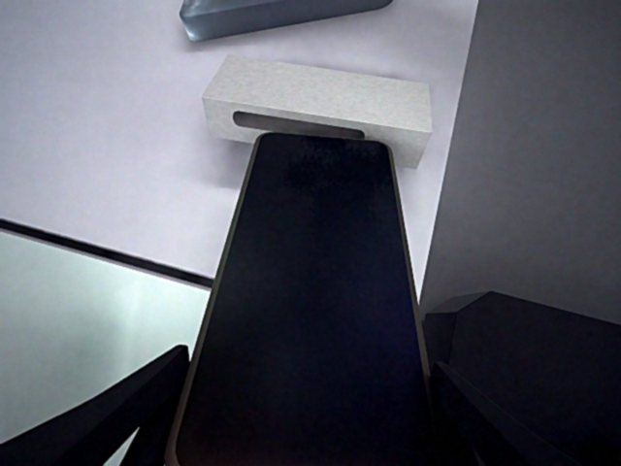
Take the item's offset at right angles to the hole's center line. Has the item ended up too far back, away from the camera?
No
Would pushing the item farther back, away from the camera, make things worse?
No
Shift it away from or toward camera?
Away
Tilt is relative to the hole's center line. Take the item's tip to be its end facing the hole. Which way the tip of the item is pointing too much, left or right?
It points too much to the left.
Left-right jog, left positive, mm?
16 mm
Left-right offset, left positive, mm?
-16 mm
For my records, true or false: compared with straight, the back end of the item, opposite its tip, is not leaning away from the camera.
True
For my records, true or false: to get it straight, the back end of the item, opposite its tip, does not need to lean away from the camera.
False
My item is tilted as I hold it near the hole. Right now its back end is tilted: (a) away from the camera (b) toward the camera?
b
